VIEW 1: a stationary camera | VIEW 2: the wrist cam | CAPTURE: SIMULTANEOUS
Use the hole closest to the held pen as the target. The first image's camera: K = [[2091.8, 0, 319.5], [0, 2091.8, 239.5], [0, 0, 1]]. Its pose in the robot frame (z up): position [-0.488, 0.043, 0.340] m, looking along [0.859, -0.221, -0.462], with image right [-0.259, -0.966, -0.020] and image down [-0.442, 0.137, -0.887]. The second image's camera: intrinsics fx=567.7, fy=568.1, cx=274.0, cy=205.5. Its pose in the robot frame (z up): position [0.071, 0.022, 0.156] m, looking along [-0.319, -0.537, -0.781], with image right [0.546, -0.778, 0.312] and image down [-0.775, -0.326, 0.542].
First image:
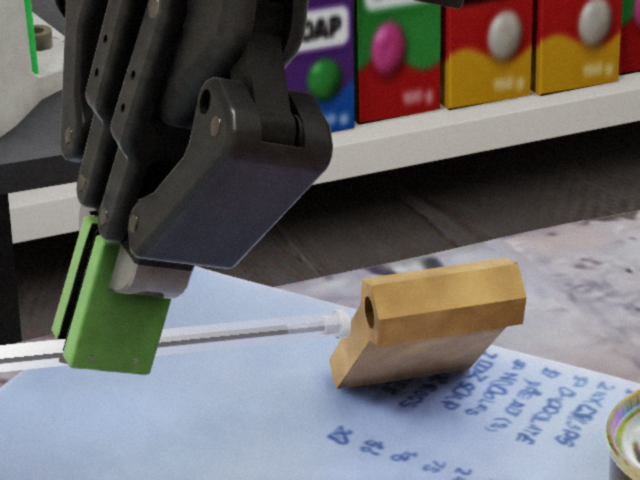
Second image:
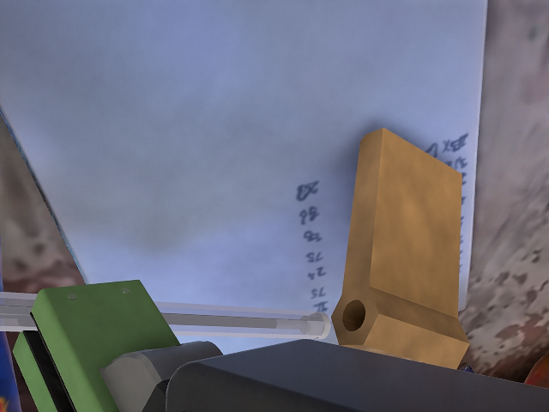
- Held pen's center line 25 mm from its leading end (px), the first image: (262, 332)
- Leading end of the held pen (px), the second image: (323, 325)
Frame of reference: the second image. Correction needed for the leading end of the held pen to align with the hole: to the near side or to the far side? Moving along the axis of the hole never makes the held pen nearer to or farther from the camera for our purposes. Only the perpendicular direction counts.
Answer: Near side
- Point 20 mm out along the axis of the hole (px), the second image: (303, 299)
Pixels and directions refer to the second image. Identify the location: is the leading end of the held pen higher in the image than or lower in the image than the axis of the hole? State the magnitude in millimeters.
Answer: 5.4 mm lower
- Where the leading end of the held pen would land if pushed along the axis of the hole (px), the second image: (343, 331)
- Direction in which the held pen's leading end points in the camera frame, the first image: [0.92, -0.08, 0.38]
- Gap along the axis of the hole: 8.4 mm
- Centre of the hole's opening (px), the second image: (353, 315)
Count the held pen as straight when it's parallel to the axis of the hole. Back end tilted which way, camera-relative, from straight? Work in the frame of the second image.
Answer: Toward the camera.
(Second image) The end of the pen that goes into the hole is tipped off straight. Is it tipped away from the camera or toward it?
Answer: away
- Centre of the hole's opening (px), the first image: (369, 312)
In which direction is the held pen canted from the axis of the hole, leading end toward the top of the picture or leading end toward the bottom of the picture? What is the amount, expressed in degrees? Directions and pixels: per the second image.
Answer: 10 degrees up
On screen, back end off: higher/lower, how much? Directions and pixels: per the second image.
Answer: Lower, 10°
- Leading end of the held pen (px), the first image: (346, 323)
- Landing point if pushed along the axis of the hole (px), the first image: (375, 319)
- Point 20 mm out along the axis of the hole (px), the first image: (300, 322)
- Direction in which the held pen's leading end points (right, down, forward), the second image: [0.79, 0.16, 0.59]
